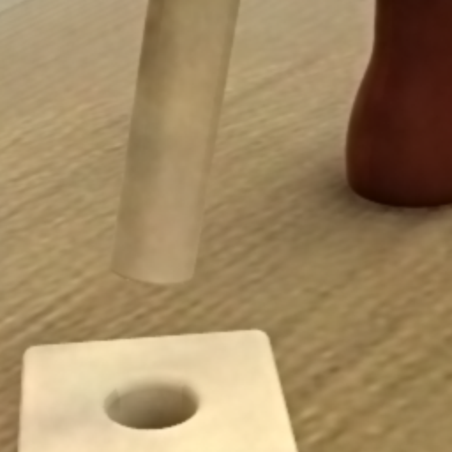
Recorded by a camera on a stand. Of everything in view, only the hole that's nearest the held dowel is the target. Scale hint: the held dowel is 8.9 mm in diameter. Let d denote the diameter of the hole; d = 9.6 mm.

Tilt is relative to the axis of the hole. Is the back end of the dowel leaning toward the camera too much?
No
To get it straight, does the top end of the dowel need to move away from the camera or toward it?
Toward
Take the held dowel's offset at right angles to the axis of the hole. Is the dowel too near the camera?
No
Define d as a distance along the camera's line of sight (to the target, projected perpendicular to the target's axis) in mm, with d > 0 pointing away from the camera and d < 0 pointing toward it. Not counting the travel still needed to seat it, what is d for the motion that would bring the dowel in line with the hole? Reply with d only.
-4.1
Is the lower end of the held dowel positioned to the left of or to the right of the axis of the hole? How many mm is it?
0.4 mm right
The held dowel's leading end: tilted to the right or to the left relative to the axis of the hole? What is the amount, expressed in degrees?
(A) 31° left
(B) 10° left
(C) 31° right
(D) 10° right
B
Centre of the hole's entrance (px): (151, 400)
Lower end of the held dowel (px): (150, 273)
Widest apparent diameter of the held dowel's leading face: 84 px
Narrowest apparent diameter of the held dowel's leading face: 25 px
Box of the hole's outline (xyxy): [104, 376, 199, 425]
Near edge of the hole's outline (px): (152, 426)
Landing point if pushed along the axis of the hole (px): (154, 381)
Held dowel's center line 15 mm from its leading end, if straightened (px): (146, 139)
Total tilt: 14°
